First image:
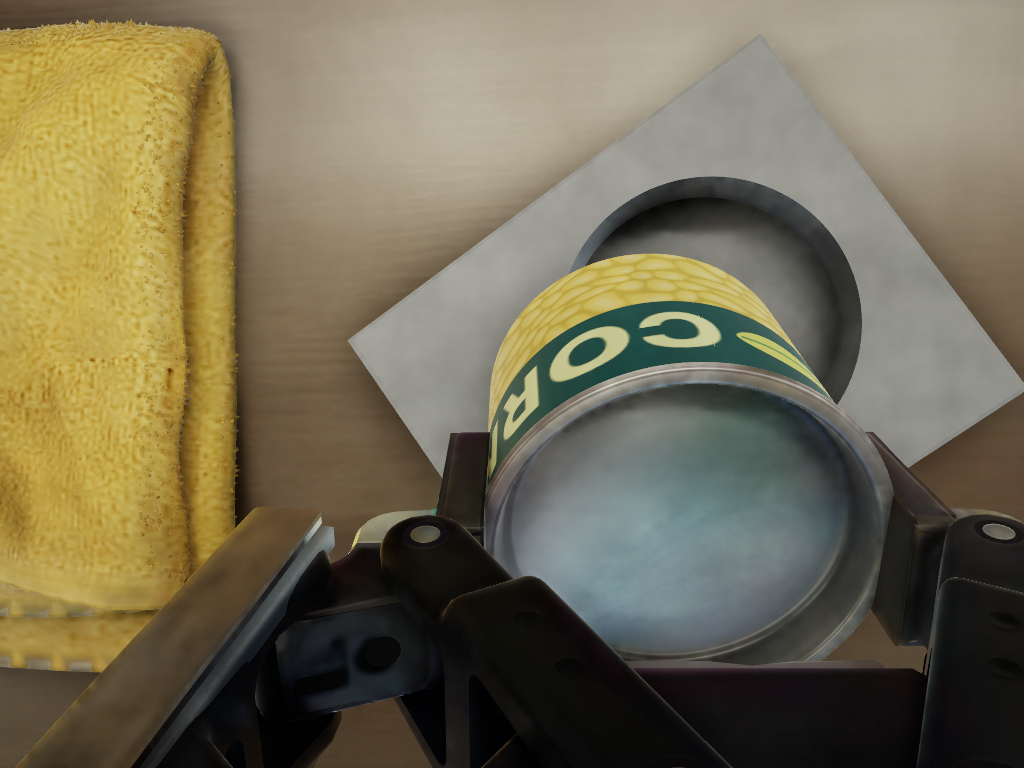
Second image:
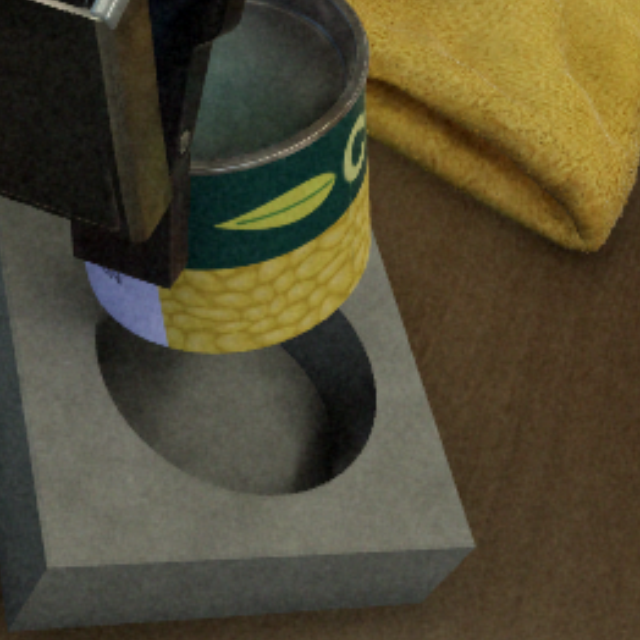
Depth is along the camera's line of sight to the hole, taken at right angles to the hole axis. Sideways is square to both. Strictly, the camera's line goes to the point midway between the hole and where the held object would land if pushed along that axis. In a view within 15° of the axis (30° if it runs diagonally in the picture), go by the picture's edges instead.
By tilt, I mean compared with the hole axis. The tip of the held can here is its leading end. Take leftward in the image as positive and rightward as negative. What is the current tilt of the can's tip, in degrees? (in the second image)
-25°
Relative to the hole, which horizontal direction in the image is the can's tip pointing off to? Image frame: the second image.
Right
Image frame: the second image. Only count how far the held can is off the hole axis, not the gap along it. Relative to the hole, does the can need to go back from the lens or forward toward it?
Forward toward the lens, 14.4 mm.
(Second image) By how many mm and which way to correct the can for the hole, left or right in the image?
16.6 mm right
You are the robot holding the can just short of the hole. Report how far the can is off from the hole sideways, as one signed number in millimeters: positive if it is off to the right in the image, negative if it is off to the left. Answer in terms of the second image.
-16.6 mm
